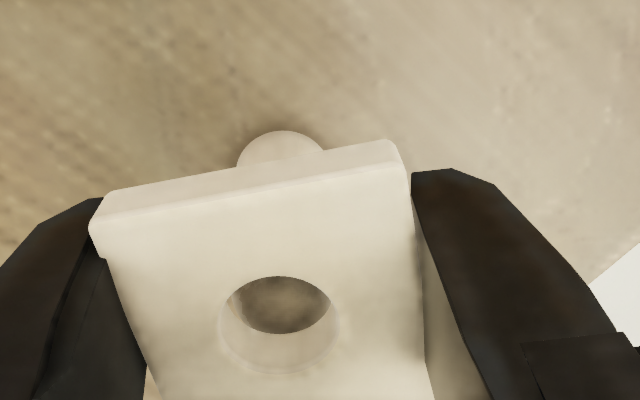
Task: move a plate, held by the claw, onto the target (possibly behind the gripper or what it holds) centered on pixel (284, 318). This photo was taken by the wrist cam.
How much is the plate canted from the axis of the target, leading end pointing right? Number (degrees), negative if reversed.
1
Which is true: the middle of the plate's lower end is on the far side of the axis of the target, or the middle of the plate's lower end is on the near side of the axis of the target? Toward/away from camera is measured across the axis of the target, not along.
Near side
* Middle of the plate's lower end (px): (282,288)
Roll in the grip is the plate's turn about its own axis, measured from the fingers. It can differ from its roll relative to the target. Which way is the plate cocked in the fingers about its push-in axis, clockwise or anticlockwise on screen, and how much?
anticlockwise, 6°
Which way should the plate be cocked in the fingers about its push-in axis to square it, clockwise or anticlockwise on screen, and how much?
clockwise, 6°
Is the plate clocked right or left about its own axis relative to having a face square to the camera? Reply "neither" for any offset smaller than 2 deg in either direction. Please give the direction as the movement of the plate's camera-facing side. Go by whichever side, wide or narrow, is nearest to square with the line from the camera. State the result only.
Left
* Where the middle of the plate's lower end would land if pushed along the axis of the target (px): (282,273)
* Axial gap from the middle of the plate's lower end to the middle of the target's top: 4.1 mm
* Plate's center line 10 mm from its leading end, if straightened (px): (282,327)
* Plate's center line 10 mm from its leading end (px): (281,327)
